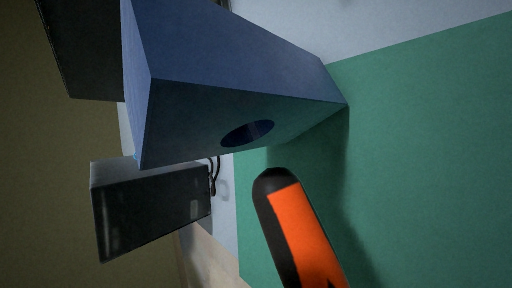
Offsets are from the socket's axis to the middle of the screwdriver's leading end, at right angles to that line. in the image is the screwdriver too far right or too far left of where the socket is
too far right
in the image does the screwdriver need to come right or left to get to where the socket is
left
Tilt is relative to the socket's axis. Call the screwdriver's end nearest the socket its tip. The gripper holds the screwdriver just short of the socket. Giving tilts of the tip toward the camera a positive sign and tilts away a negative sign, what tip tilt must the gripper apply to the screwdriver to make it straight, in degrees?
+3°
